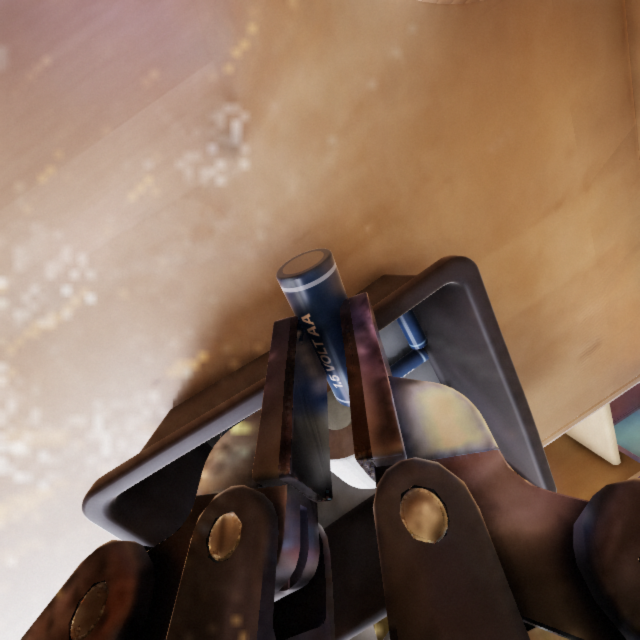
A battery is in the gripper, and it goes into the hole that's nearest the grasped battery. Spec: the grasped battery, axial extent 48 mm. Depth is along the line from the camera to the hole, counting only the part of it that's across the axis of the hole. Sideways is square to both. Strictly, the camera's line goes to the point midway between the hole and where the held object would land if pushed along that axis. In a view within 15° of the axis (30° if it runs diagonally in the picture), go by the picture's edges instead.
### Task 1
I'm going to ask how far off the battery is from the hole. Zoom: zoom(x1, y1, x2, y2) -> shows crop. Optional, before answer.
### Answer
zoom(220, 250, 470, 500)
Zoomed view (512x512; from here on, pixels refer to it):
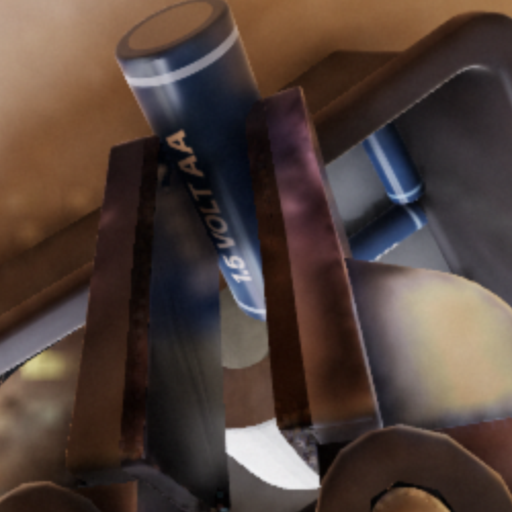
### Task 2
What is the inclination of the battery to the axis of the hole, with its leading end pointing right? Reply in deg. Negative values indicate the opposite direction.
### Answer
-9
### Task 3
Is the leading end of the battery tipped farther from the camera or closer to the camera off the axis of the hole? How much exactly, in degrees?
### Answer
Closer, 2 degrees
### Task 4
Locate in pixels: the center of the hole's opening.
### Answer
[241, 321]
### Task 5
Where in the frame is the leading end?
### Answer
[279, 287]
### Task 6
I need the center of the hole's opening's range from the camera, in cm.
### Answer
9.5 cm
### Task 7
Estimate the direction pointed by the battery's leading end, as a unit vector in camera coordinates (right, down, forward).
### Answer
[0.34, 0.77, 0.53]
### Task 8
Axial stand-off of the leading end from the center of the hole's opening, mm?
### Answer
3.4 mm
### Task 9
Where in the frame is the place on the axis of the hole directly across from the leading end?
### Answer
[233, 311]
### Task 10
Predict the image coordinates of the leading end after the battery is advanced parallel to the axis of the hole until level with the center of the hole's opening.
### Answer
[286, 298]
